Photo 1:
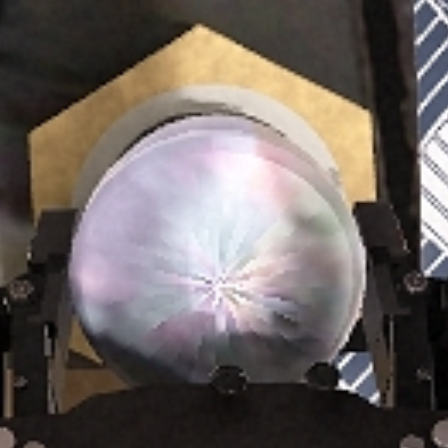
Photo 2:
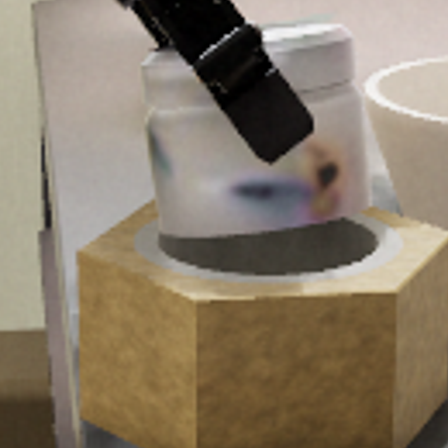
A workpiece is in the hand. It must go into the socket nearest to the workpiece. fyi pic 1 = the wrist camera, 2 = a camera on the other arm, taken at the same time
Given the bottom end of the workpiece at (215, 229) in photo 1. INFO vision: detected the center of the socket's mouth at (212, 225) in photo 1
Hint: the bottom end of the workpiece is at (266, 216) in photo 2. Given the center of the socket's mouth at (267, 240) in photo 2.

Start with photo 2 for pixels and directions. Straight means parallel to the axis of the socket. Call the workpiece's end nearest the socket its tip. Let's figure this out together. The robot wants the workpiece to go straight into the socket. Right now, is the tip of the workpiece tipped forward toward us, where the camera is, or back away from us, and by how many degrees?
Forward toward us, 9 degrees.
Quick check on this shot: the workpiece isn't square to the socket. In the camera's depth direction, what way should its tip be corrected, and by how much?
Away from the camera, 9°
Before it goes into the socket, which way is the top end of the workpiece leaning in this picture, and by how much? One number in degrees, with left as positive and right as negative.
8°
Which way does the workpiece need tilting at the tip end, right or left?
Left
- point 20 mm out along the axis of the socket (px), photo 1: (228, 233)
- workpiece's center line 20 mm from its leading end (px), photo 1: (216, 248)
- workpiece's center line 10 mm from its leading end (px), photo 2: (262, 181)
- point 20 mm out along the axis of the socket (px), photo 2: (268, 171)
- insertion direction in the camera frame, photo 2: [0.00, 0.91, 0.41]
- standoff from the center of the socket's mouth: 6.7 mm
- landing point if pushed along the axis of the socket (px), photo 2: (266, 239)
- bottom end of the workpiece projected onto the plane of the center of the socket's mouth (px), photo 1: (210, 226)
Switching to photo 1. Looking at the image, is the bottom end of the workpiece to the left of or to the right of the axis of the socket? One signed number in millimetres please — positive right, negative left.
-0.7
